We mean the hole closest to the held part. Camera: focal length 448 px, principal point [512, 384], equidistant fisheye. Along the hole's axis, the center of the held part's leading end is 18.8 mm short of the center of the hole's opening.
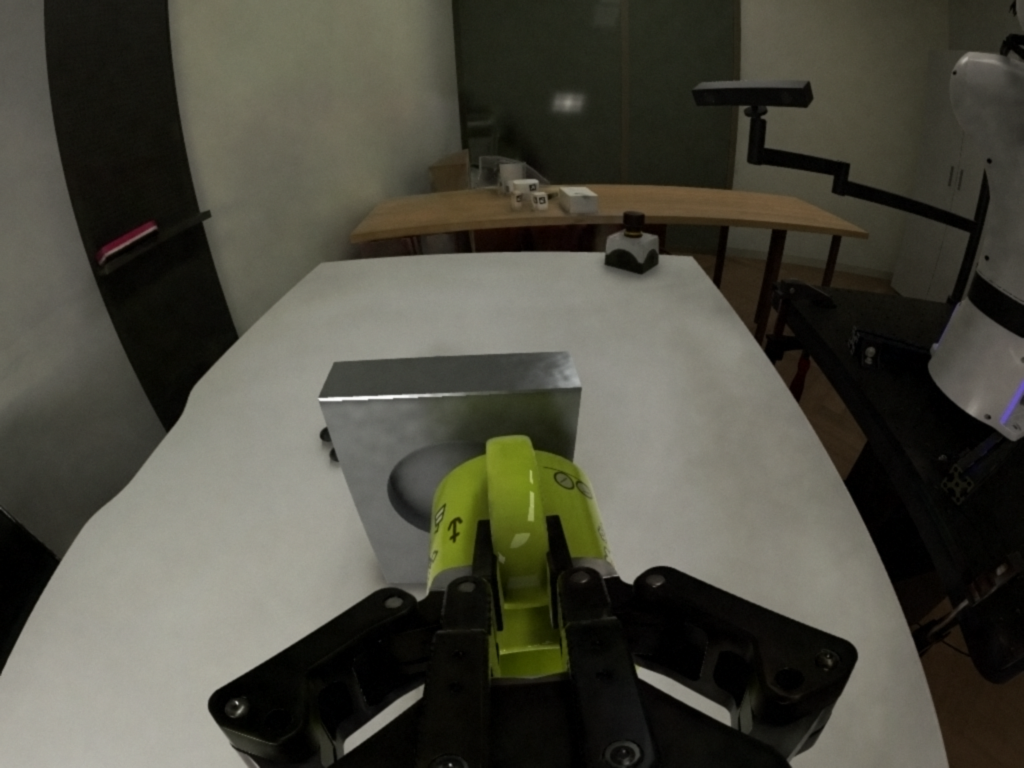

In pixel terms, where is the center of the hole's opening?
[462, 495]

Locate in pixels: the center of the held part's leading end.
[513, 507]

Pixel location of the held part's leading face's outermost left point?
[432, 510]

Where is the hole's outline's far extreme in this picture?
[466, 538]

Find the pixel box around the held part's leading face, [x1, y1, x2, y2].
[432, 448, 593, 552]

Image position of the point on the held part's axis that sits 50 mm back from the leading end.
[522, 591]

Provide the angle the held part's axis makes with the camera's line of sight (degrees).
50.1 degrees

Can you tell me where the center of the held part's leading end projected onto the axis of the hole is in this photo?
[461, 522]

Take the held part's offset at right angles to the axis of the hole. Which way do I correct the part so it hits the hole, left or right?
left

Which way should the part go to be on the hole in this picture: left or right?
left

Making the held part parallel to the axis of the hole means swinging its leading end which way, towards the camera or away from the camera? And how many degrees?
towards, 1.4 degrees

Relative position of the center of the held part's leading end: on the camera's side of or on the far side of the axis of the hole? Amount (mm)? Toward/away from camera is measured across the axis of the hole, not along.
camera's side, 11.0 mm

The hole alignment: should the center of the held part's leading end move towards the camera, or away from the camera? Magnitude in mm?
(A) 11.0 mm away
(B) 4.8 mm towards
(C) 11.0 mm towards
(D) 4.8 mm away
A

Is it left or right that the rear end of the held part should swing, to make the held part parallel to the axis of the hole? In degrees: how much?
left, 0.3 degrees

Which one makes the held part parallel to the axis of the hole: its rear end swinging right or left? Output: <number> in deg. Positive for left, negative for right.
0.3
